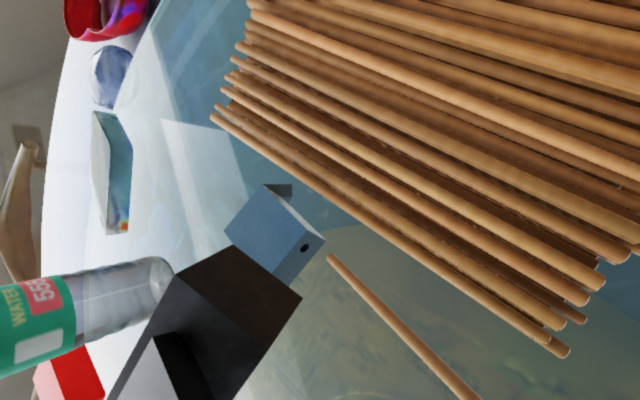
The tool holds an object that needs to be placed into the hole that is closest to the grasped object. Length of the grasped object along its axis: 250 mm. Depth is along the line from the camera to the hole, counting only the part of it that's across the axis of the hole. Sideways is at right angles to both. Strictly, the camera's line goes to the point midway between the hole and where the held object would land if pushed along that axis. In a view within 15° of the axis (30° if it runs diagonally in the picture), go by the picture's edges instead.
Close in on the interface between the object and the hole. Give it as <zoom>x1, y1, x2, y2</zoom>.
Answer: <zoom>260, 200, 360, 300</zoom>
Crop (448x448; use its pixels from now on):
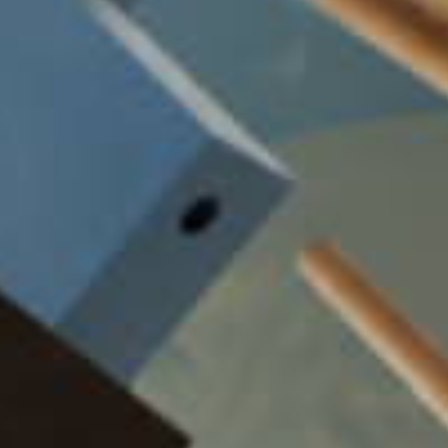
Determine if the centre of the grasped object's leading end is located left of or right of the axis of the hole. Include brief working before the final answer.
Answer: Leading end at (309, 250), hole at (199, 215)
Gap along the axis ≈ 13.8 mm
Pushed straight in, it lands at (245, 186)
Its miss has a component of 53.1 px right
Scale that way ≈ 7.49 px/mm
Offset = 53.1 / 7.49 = 7.1 mm
=> right
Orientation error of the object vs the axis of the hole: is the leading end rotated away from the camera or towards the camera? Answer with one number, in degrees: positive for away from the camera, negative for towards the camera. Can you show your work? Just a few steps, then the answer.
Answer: If it were straight, the object would be seen about 61° from end-on
It's seen about 68° from end-on
Its rear end leans 68 - 61 = 7° away from the camera, so its leading end points towards the camera
=> -7
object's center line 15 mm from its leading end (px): (389, 331)
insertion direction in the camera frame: [-0.61, -0.51, 0.60]
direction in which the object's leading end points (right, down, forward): [-0.64, -0.57, 0.51]
